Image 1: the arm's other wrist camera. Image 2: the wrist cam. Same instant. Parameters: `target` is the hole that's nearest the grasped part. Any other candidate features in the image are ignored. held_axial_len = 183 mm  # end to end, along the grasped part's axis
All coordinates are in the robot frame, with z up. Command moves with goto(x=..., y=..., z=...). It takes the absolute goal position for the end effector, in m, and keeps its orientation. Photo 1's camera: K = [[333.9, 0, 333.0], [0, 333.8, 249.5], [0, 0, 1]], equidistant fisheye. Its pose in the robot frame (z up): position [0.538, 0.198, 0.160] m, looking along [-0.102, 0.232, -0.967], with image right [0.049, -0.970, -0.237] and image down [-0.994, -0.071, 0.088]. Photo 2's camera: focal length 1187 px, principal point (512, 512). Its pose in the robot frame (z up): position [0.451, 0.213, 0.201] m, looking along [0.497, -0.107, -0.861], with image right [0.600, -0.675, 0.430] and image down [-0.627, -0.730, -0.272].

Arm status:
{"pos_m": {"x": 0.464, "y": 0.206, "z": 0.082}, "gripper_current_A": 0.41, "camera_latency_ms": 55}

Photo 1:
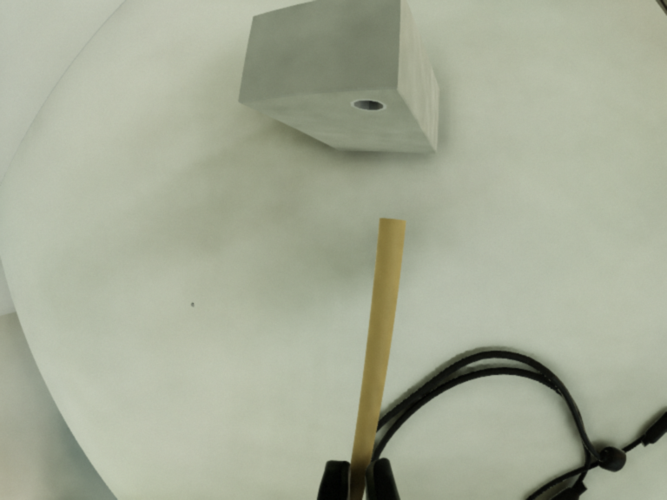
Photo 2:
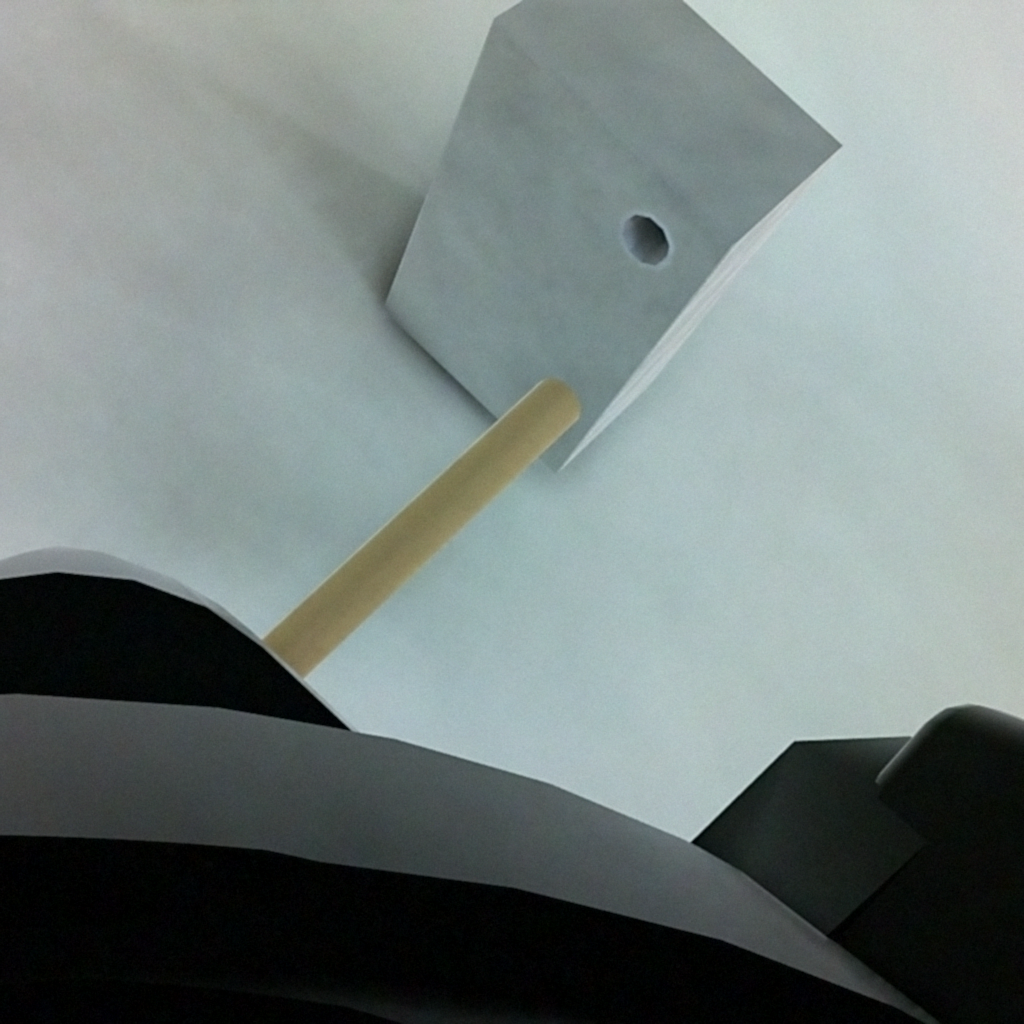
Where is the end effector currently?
{"x": 0.464, "y": 0.206, "z": 0.082}
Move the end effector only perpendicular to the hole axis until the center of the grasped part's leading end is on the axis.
goto(x=0.464, y=0.214, z=0.082)
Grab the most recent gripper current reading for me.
0.41 A
